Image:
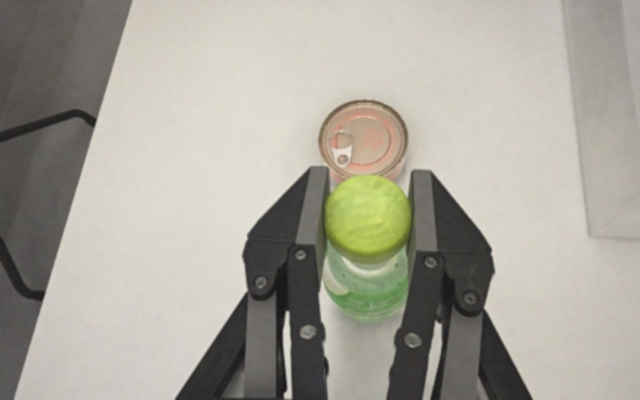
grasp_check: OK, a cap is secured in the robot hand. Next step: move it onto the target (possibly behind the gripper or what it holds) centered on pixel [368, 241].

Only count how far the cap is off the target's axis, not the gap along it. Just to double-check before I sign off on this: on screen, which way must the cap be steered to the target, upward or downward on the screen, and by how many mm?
Upward, 6.0 mm

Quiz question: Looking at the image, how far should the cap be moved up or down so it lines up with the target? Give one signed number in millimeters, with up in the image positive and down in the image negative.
+6.0 mm

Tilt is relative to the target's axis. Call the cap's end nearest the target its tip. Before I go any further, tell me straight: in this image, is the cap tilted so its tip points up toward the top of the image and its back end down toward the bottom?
No

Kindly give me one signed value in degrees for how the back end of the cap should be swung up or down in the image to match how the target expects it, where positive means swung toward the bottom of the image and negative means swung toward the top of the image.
+5°

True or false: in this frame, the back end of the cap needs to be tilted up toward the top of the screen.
False
